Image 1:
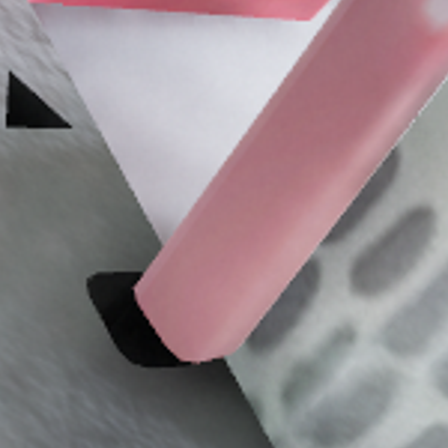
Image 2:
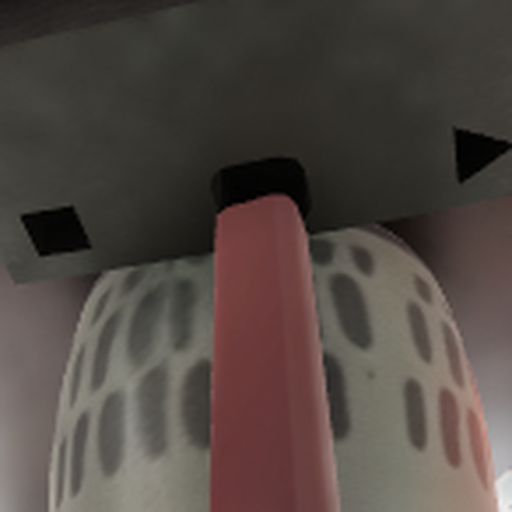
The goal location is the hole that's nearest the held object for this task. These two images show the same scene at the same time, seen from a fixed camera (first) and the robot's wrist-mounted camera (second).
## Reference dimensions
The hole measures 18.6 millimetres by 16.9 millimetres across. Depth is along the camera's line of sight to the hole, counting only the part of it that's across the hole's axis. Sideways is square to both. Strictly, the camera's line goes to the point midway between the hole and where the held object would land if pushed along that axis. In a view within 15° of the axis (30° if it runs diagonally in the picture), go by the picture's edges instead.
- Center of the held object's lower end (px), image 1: (187, 316)
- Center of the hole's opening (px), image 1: (142, 319)
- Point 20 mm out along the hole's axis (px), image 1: (212, 239)
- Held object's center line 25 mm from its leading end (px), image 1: (261, 216)
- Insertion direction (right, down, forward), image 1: [-0.49, 0.61, 0.62]
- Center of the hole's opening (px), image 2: (261, 195)
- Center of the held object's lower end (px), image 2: (261, 230)
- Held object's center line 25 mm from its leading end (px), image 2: (265, 312)
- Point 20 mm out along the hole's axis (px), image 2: (266, 265)
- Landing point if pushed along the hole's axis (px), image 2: (261, 222)
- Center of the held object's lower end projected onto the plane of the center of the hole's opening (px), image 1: (179, 325)
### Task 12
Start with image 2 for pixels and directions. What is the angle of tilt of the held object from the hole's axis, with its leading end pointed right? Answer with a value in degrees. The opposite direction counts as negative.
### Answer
0
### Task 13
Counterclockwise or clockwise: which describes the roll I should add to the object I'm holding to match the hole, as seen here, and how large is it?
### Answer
Clockwise, 6°.
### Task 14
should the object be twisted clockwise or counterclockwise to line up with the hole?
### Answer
clockwise
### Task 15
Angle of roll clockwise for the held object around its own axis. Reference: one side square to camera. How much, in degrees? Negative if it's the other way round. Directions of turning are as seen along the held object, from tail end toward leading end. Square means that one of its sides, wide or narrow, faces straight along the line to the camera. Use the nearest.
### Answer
-16
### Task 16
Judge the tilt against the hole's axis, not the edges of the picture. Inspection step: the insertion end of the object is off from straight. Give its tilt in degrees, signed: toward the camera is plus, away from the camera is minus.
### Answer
-6°
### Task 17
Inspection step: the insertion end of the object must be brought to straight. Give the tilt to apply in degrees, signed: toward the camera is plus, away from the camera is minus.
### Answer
6°
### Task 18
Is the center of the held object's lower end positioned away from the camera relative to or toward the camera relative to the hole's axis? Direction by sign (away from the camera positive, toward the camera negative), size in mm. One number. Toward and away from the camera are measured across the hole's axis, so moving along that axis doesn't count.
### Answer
7.1
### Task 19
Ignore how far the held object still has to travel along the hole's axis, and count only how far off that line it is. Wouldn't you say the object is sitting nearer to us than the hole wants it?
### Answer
No
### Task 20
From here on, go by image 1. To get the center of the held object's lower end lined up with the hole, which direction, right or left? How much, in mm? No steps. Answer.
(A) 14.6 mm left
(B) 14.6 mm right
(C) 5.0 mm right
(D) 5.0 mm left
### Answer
D
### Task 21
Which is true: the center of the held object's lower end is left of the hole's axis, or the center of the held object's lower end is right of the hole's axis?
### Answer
Right
